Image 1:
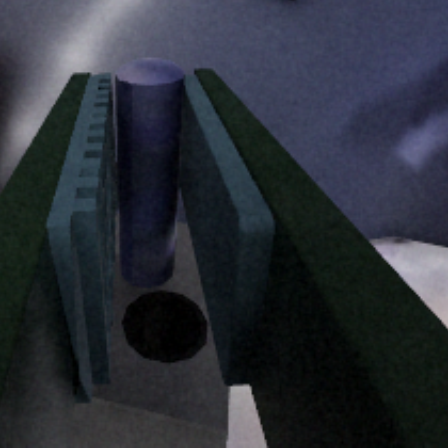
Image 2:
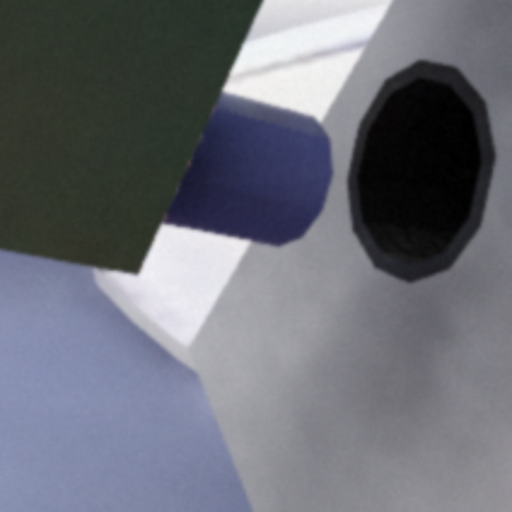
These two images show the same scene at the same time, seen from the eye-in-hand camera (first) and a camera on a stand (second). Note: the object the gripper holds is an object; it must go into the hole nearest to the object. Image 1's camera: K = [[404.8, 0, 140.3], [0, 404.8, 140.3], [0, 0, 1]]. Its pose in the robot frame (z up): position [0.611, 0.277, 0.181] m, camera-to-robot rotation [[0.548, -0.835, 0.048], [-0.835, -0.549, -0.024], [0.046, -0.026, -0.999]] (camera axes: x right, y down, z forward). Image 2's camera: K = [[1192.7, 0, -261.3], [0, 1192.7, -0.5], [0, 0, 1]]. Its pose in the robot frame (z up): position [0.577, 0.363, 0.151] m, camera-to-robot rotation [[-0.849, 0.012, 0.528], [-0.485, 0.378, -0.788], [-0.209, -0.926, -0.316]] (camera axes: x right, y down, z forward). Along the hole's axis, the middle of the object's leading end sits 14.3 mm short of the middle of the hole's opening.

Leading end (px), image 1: [147, 270]
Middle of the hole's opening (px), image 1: [165, 322]
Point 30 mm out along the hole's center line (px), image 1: [171, 210]
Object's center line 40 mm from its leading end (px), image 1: [148, 100]
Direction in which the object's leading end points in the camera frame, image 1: [0.00, 0.90, 0.43]
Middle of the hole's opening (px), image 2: [414, 170]
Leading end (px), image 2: [296, 180]
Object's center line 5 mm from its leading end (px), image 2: [248, 170]
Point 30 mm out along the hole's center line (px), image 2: [120, 129]
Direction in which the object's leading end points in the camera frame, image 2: [0.96, 0.22, 0.16]
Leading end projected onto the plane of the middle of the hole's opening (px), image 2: [440, 200]
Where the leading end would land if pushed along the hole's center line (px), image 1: [145, 320]

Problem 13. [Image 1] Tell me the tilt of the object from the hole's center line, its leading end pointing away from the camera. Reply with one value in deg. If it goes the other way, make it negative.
5

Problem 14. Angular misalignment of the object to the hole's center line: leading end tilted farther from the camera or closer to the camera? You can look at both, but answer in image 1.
Farther

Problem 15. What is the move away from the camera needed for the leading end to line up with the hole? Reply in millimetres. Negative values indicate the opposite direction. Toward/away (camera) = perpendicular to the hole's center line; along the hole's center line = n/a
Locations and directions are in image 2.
4

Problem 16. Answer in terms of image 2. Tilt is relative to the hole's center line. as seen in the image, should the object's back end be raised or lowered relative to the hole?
it should be lowered.

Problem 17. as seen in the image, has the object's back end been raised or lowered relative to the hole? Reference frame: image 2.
it's been raised.
